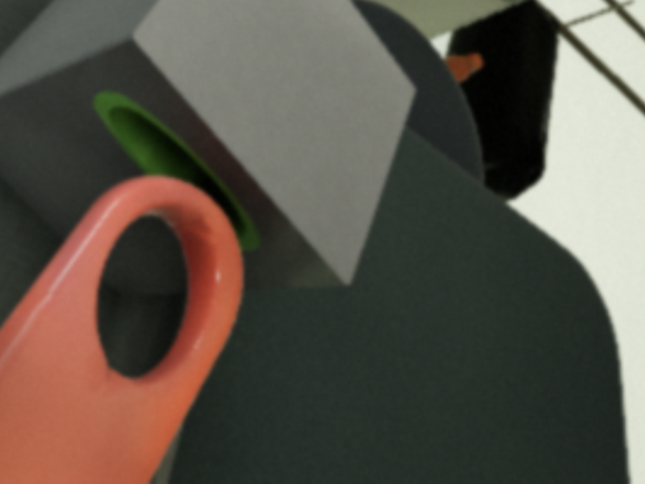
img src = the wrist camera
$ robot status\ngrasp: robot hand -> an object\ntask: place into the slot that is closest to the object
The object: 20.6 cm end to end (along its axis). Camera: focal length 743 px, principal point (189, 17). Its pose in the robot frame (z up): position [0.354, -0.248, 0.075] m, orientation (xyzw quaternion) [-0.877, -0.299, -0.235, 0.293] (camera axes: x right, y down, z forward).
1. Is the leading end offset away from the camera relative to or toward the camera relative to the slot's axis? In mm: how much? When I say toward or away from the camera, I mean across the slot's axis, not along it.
2.3 mm toward
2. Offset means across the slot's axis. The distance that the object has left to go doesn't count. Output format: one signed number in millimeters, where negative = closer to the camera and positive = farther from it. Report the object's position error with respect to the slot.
-2.3
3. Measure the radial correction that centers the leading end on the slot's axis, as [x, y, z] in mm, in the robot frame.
[-3.3, 0.2, -4.0]
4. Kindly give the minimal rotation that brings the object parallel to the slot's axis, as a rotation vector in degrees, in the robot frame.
[0, 0, 1]
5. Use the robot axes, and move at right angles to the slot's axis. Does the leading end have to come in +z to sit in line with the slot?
no
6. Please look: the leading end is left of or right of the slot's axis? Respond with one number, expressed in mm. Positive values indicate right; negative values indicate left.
4.6
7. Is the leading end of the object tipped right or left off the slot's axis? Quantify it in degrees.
1° right
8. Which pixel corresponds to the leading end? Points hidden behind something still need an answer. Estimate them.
(203, 203)
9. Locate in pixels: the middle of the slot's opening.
(179, 174)
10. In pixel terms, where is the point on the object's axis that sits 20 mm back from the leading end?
(125, 339)
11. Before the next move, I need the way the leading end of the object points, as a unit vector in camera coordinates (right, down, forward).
[0.45, -0.59, 0.67]
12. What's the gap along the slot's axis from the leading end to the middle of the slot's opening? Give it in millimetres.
3.3 mm
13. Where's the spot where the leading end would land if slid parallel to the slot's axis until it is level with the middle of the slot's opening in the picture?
(213, 184)
